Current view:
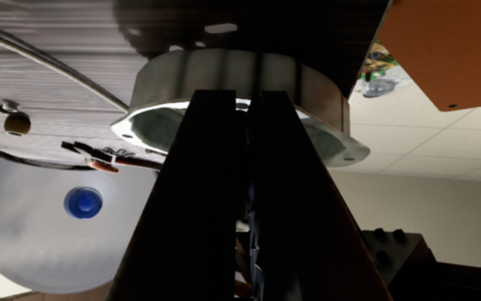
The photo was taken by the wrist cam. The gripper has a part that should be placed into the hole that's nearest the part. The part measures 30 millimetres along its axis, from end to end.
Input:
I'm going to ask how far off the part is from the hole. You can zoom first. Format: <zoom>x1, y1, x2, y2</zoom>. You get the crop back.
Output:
<zoom>170, 40, 350, 220</zoom>
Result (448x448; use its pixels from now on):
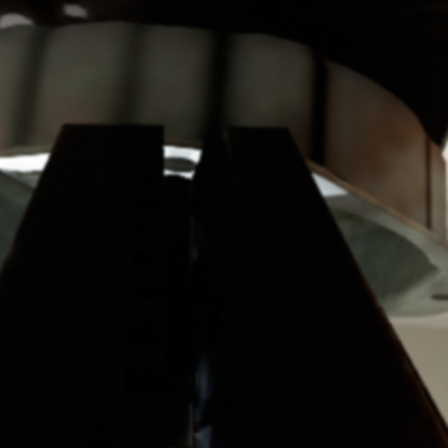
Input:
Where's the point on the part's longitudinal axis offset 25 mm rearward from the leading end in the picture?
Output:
(171, 421)
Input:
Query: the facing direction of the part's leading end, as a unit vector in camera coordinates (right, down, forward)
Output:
[0.01, -0.97, 0.23]
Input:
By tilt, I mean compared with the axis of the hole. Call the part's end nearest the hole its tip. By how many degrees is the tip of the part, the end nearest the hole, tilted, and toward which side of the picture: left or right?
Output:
5° to the left
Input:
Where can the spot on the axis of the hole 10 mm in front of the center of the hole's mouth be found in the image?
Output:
(168, 252)
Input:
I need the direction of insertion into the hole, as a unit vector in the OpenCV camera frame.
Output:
[0.10, -0.97, 0.23]
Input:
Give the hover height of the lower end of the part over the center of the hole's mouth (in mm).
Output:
2.9 mm
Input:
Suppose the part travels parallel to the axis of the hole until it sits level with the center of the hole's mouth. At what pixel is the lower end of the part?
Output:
(175, 152)
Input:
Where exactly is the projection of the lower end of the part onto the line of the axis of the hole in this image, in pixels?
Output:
(175, 189)
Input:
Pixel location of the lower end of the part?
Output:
(172, 178)
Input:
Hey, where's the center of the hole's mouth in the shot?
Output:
(177, 164)
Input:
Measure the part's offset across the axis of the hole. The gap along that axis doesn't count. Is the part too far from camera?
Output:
No
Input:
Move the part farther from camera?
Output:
Yes
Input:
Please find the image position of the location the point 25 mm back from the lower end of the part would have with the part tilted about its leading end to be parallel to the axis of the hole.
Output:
(146, 420)
